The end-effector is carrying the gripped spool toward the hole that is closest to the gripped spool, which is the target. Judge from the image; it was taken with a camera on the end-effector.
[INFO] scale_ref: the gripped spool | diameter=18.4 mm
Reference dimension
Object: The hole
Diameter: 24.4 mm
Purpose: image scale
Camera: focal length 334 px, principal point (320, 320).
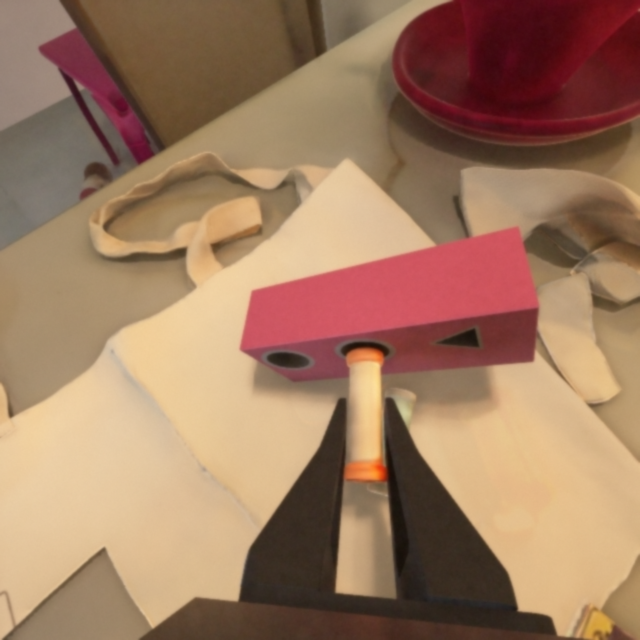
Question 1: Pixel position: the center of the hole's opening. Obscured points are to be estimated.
(364, 351)
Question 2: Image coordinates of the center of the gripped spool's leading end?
(364, 354)
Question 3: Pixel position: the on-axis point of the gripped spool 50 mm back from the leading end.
(365, 460)
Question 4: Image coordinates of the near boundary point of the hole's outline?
(365, 341)
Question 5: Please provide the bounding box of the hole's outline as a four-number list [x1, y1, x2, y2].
[340, 341, 389, 360]
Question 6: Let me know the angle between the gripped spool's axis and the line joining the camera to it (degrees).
66°
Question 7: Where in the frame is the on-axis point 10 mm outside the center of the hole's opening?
(364, 370)
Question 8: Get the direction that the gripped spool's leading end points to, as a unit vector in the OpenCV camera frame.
[0.06, -0.86, 0.50]
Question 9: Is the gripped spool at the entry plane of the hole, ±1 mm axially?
yes
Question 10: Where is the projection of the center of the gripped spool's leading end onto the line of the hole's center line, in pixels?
(364, 352)
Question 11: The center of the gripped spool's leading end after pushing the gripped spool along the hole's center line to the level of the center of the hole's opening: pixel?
(364, 353)
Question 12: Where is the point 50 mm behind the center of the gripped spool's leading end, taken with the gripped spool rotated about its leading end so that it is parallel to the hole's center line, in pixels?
(362, 461)
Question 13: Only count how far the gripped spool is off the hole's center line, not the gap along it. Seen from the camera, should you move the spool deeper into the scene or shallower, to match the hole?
Shallower
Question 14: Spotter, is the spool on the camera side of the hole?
No
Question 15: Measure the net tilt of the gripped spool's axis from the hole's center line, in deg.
3°
